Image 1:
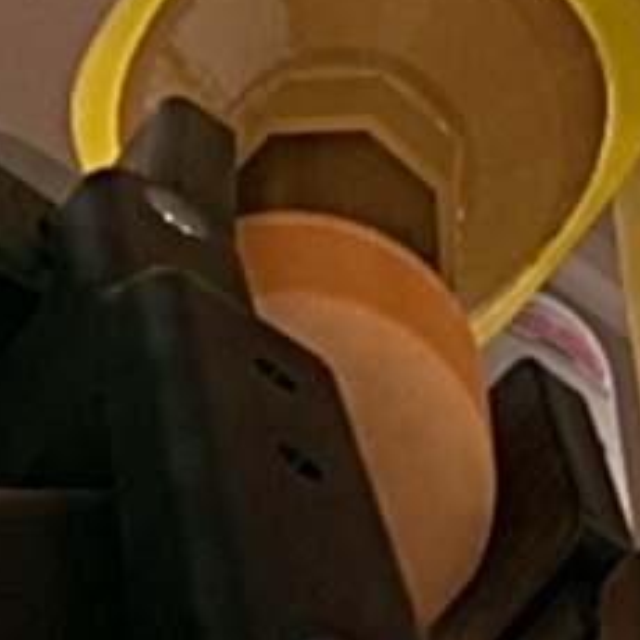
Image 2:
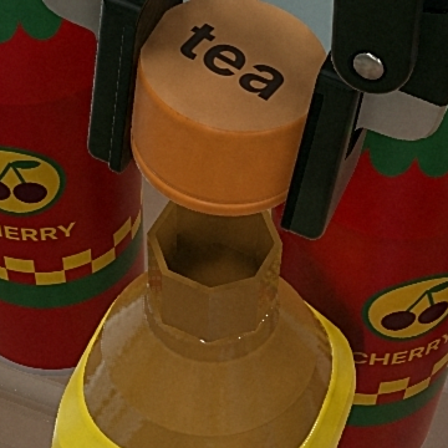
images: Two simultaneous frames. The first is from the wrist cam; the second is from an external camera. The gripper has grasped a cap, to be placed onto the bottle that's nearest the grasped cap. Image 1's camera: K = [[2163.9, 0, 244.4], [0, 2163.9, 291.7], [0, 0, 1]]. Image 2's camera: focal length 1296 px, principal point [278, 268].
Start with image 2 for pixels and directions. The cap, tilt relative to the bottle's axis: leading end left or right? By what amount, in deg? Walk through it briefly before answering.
Leading end at [222, 148]
20 mm back along its center line: [235, 63]
If it were straight, that would be at [225, 65]
The difference has a component of 9.3 px right
At about 6.34 px/mm, that's 9.3 / 6.34 = 1.5 mm
Its back end leans asin(1.5 / 20) = 4° that way, so its leading end points left
=> 4° left
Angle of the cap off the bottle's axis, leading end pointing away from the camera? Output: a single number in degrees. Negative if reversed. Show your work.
Leading end at [222, 148]
20 mm back along its center line: [235, 63]
If it were straight, that would be at [225, 65]
The difference has a component of 1.9 px away from the camera
At about 4.56 px/mm, that's 1.9 / 4.56 = 0.4 mm
Its back end leans asin(0.4 / 20) = 1° that way, so its leading end points towards the camera
=> -1
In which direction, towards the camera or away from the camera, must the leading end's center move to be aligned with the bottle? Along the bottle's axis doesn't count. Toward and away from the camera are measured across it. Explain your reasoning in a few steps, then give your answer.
Image 2: leading end at [222, 148], bottle at [214, 238]
Image 1: leading end at [289, 393], bottle at [325, 241]
Let g be the gap along the axis, d the offset away from image 2's camera, and s the offset to the right in image 2
s ≈ 0.6 mm
In image 2 it looks 15.4 mm out along the axis: 0.6 g + 0.8 d = 15.4
In image 1 it looks 12.5 mm out along the axis: 0.3 g - 0.96 d + 0.02 s = 12.5
Solving: g = 30.4 mm, d = -3.5 mm
=> Away
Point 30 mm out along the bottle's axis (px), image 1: [295, 347]
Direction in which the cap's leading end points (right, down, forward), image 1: [0.04, -0.31, 0.95]
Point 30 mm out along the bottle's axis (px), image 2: [219, 134]
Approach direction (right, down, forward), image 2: [-0.06, 0.58, 0.81]
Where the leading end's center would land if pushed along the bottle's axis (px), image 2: [217, 254]
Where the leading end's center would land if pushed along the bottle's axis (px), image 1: [320, 279]
